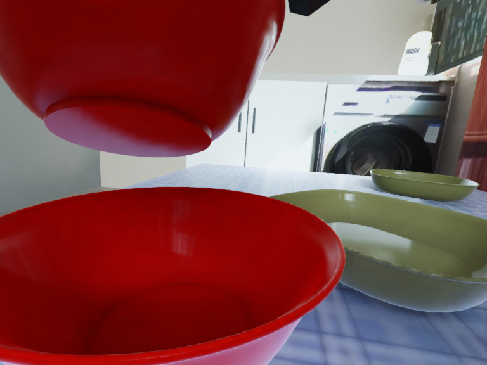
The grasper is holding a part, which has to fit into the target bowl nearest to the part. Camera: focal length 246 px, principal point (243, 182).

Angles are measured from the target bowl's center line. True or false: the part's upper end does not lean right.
false
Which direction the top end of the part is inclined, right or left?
It is inclined to the right.
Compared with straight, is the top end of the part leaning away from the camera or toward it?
Away
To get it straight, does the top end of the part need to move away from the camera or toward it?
Toward
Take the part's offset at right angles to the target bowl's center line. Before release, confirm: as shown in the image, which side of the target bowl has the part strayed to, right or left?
Left
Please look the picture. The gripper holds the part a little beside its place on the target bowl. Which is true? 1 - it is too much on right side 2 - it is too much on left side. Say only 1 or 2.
2
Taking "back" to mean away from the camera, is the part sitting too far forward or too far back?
too far back
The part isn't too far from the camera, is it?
Yes, it is.
